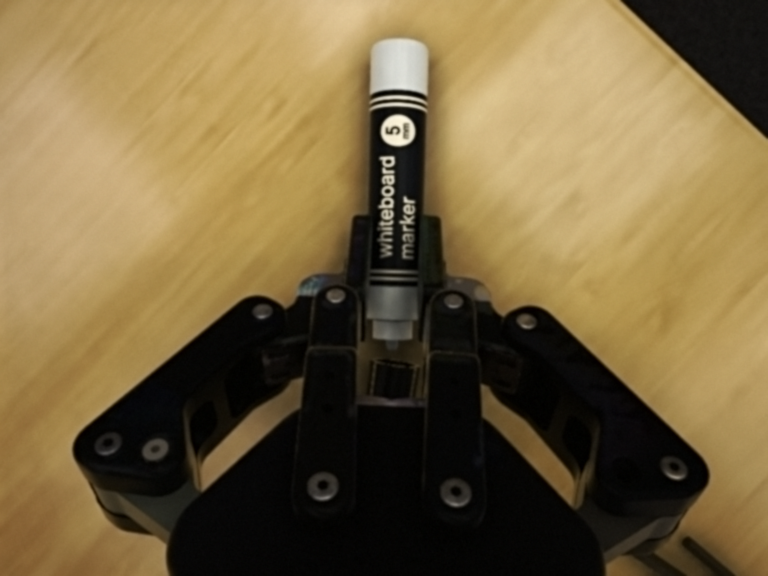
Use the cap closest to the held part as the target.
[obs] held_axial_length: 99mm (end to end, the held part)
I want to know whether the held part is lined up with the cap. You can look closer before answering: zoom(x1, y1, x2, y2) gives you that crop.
zoom(290, 190, 490, 390)
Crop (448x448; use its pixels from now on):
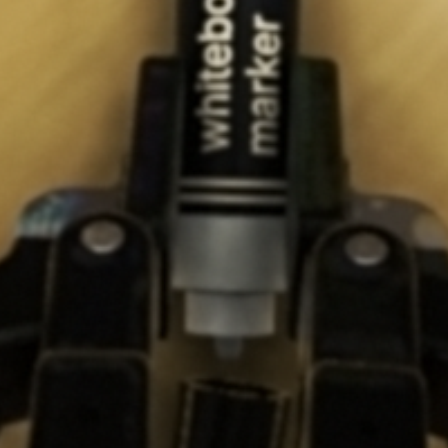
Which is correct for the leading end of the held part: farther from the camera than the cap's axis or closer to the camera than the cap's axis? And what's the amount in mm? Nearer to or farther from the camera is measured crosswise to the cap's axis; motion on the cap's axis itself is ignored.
Unclear from this view: probably between 7 mm closer and 5 mm farther. I'd look again from closer, or from another side.
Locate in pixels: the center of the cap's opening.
(235, 386)
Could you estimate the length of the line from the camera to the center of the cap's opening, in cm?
20.6 cm
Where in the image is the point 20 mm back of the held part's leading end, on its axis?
(232, 224)
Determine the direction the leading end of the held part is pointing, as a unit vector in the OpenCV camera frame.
[-0.03, 1.00, 0.01]
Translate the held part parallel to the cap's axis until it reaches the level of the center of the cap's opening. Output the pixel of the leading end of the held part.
(225, 383)
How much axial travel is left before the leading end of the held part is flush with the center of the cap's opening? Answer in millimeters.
3 mm
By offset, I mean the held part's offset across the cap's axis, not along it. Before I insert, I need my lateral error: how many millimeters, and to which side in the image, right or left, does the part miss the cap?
2 mm, left
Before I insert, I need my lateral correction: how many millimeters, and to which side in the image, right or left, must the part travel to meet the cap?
2 mm, right
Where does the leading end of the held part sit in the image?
(228, 360)
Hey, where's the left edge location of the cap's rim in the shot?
(190, 380)
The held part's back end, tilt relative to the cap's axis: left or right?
left
